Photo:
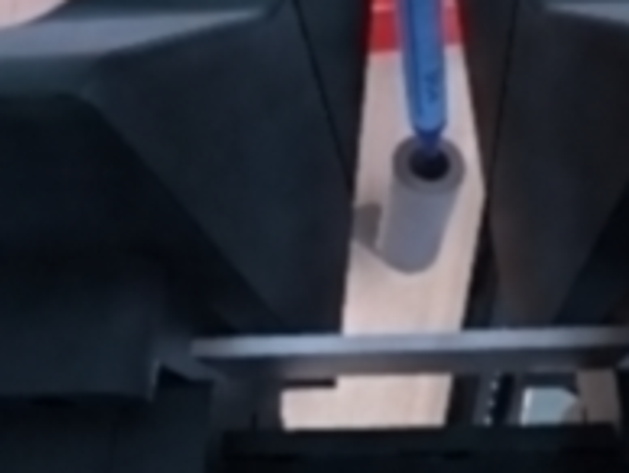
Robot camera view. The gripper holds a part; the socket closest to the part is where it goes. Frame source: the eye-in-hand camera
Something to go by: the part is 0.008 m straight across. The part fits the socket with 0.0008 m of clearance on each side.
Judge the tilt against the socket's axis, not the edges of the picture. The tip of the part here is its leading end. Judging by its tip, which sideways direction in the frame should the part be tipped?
Left
